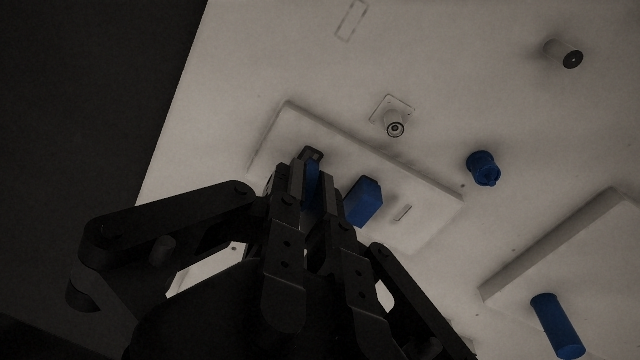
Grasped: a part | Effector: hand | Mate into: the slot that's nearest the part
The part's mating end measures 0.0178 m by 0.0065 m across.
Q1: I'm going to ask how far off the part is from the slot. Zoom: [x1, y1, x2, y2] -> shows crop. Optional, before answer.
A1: [240, 100, 340, 200]
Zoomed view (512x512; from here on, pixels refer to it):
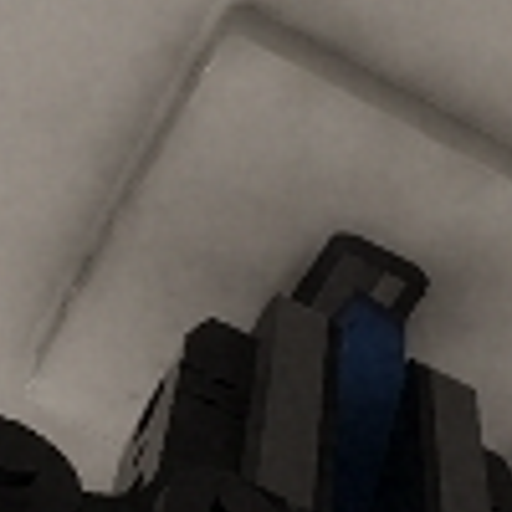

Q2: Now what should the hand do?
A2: Turn the part 8° counterclockwise, as seen from its back end. Then guide it straight in.

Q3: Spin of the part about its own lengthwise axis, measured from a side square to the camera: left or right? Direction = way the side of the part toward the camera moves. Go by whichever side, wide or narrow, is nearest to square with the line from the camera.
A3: right

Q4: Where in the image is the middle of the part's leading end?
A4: (330, 360)

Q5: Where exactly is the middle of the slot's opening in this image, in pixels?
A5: (332, 334)

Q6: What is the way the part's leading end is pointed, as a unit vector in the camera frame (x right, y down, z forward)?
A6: [0.03, -0.58, 0.81]

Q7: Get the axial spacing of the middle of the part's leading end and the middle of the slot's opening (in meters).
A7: 0.004 m

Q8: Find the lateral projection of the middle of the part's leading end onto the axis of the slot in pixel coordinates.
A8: (329, 356)

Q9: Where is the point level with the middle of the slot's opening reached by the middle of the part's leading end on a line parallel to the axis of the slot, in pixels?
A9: (334, 337)
